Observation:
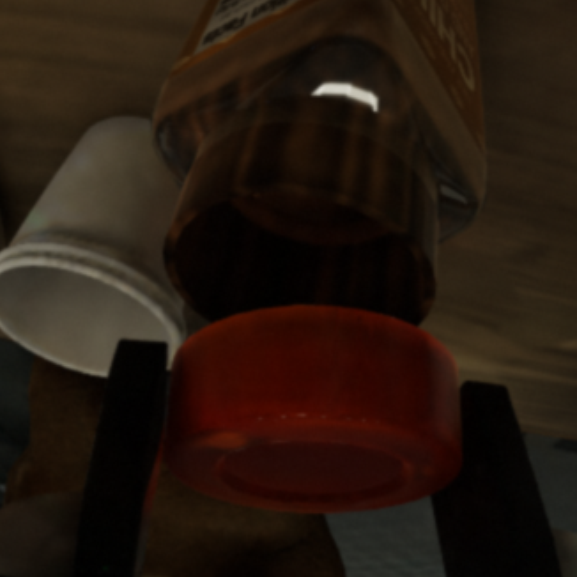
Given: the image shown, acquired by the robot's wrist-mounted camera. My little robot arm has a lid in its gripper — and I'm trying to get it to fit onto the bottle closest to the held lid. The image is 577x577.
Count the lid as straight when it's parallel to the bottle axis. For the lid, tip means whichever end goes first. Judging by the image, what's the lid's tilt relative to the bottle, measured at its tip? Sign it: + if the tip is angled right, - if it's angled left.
-6.8°
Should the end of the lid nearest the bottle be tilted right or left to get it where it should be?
right
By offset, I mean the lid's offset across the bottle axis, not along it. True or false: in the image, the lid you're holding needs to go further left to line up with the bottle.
True
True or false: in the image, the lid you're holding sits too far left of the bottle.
False
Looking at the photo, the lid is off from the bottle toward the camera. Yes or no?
No
